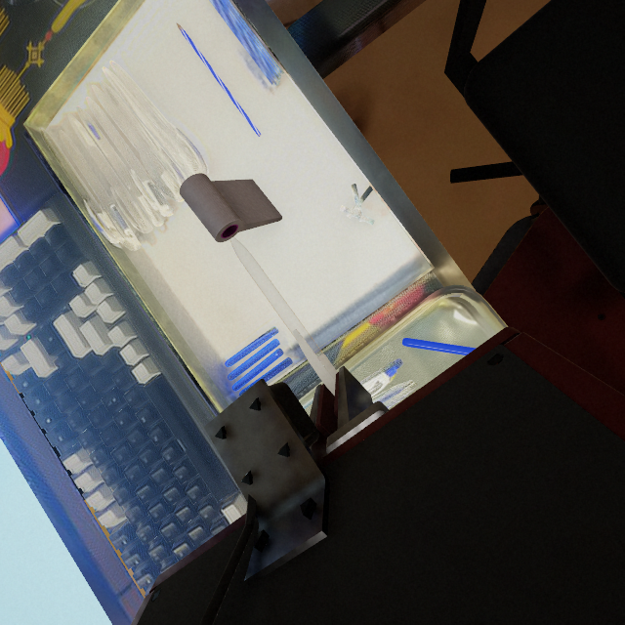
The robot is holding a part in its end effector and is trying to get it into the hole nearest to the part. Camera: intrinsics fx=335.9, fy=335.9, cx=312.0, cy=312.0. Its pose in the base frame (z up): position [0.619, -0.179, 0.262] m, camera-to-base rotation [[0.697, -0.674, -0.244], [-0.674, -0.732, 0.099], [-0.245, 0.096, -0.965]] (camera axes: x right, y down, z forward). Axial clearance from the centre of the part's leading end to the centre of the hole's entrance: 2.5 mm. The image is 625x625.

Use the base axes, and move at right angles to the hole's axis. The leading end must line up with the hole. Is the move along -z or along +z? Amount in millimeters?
5 mm +z
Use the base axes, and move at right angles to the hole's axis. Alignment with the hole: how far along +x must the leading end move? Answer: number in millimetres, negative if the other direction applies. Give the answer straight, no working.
+3
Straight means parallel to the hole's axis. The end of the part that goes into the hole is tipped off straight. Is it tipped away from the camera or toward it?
away
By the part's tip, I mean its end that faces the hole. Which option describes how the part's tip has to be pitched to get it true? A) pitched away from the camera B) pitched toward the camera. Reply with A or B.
B
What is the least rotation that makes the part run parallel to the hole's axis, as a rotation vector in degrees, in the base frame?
[11, -1, -1]
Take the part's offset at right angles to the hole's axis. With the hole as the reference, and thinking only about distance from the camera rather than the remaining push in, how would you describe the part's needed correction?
Closer to the camera
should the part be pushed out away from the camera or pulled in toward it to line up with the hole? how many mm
pulled in toward the camera, 5 mm
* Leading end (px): (231, 238)
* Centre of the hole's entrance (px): (229, 231)
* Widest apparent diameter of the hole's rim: 18 px
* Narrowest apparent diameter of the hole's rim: 7 px
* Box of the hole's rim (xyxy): [222, 225, 237, 237]
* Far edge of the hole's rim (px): (231, 234)
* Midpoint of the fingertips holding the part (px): (343, 391)
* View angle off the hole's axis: 67°
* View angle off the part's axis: 57°
